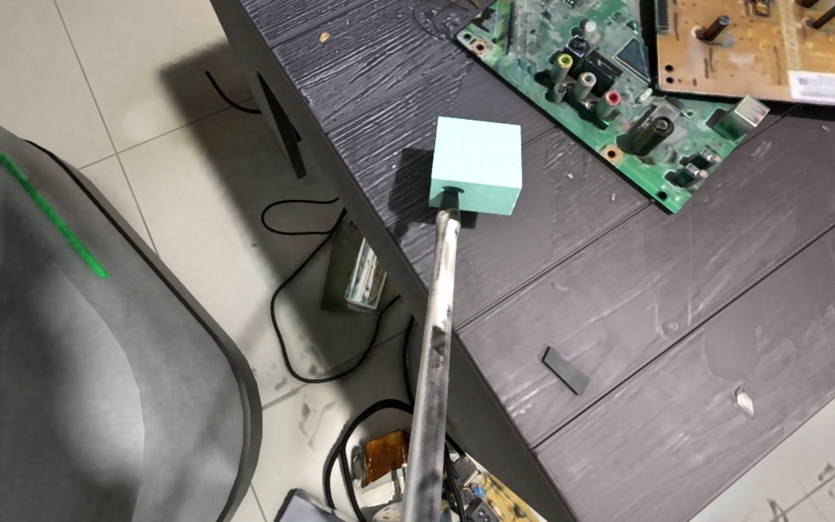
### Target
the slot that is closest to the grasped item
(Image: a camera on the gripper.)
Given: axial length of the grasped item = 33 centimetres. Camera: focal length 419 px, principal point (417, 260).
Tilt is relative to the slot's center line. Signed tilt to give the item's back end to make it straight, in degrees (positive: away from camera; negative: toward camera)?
+22°
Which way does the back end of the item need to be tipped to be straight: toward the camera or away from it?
The back end needs to be tipped away from the camera.
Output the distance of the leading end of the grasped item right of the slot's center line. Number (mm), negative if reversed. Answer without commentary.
-0.6
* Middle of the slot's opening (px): (452, 190)
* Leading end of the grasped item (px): (450, 191)
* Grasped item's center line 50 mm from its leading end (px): (443, 268)
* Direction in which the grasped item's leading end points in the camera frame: [0.11, -0.61, 0.79]
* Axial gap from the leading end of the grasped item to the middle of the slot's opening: 0.9 mm
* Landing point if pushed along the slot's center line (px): (451, 189)
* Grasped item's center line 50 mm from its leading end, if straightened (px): (441, 304)
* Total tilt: 22°
